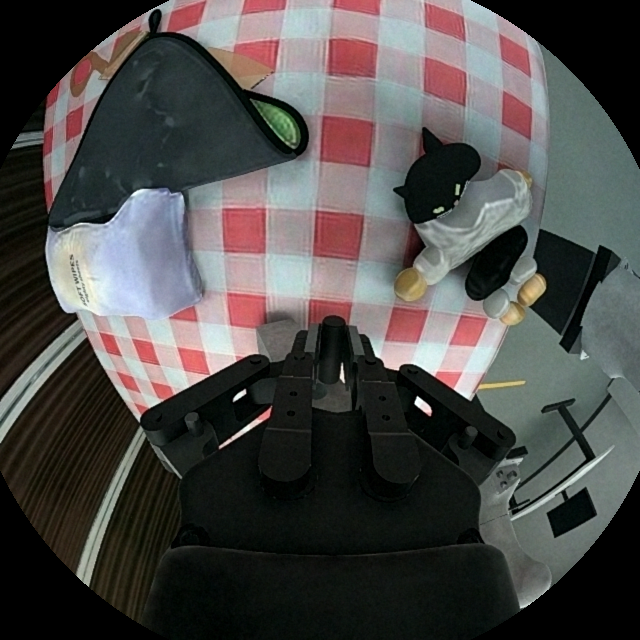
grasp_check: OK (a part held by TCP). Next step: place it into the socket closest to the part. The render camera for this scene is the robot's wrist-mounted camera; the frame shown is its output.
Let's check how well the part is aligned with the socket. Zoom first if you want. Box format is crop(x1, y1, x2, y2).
crop(270, 290, 390, 410)
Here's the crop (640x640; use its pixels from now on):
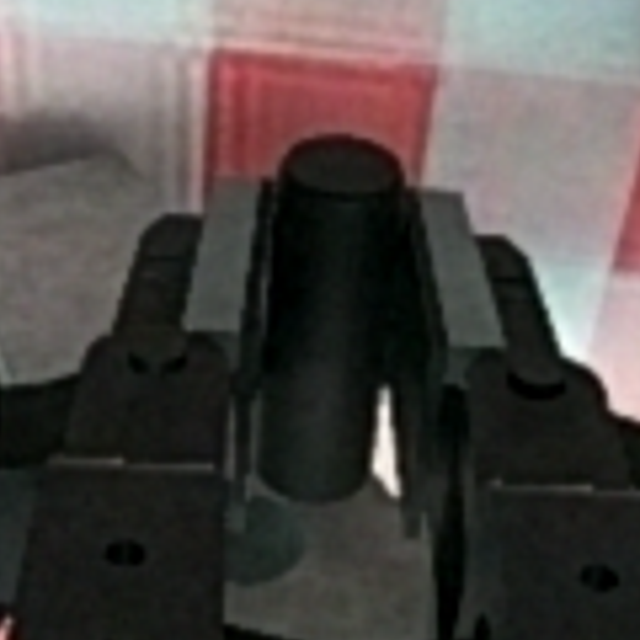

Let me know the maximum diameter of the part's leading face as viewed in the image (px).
122 px

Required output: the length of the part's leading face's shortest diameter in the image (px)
83 px

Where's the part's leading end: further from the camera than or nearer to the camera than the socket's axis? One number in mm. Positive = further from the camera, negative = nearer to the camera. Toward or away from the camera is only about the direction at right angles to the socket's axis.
3.2

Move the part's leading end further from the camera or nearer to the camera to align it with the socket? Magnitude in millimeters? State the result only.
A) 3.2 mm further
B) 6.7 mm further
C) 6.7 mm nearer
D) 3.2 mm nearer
D

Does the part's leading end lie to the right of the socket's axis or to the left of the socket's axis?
right

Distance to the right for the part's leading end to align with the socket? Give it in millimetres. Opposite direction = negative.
-7.9

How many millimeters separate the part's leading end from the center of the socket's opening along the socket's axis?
11.2 mm

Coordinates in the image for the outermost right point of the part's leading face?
(373,466)

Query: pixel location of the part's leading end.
(312,462)

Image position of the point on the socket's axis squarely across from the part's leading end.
(247,475)

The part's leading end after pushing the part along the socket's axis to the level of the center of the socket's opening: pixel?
(306,523)

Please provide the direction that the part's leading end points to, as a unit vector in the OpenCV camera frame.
[-0.05, 0.86, 0.50]

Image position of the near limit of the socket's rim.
(239,584)

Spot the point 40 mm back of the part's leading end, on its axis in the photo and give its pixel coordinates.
(341,184)

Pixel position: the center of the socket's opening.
(243,537)

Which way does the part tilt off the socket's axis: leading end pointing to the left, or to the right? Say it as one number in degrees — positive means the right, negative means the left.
0
